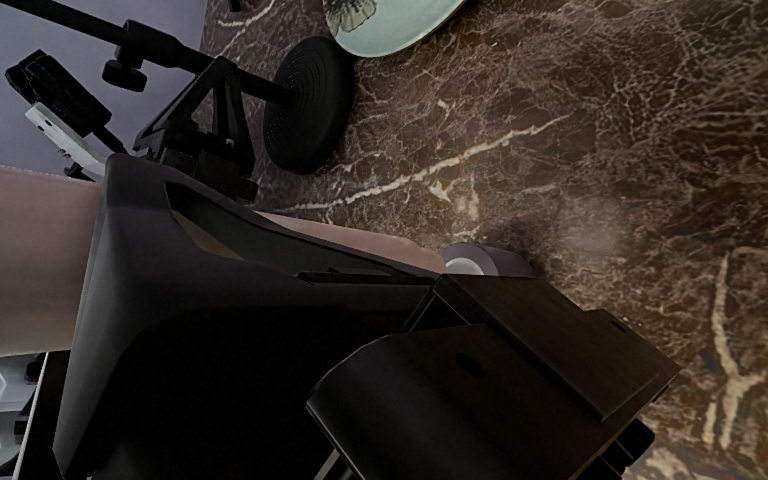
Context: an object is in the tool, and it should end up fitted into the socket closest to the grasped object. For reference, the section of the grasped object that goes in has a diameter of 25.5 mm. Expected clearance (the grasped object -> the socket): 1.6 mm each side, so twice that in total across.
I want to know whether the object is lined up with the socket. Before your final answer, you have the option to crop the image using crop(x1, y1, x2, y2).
crop(390, 210, 550, 370)
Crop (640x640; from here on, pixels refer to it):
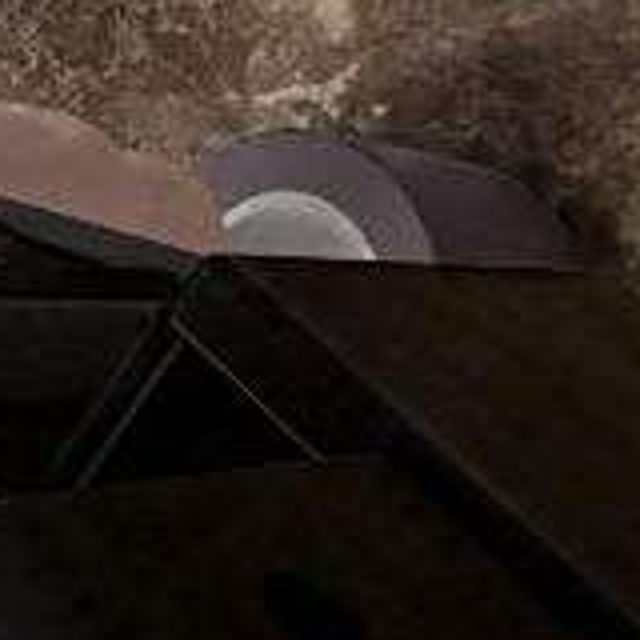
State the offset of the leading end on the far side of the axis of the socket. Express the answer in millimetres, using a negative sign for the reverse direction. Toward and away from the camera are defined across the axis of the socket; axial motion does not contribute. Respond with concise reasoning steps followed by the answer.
Leading end at (133, 270), socket at (276, 325)
Gap along the axis ≈ 32.5 mm
Pushed straight in, it lands at (320, 293)
Its miss has a component of 41.0 px to the near side
Scale that way ≈ 6.65 px/mm
Offset = 41.0 / 6.65 = 6.2 mm
Answer: -6.2
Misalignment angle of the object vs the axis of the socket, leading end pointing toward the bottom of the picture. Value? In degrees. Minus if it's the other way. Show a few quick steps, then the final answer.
Leading end at (133, 270)
10 mm back along its center line: (84, 268)
If it were straight, that would be at (68, 262)
The difference has a component of 4.4 px toward the bottom of the picture
At about 9.64 px/mm, that's 4.4 / 9.64 = 0.5 mm
Its rear end leans asin(0.5 / 10) = 3° that way, so its leading end points toward the top of the picture
Answer: -3
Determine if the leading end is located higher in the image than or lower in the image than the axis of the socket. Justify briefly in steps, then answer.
Leading end at (133, 270), socket at (276, 325)
Gap along the axis ≈ 32.5 mm
Pushed straight in, it lands at (320, 293)
Its miss has a component of 36.0 px toward the top of the picture
Scale that way ≈ 8.39 px/mm
Offset = 36.0 / 8.39 = 4.3 mm
Answer: Higher
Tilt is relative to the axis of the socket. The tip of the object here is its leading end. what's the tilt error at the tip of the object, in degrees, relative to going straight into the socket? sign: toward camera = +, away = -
-13°
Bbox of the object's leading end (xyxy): [35, 153, 238, 388]
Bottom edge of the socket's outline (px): (264, 444)
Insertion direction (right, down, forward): [0.73, 0.14, 0.67]
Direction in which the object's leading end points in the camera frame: [0.57, 0.08, 0.81]
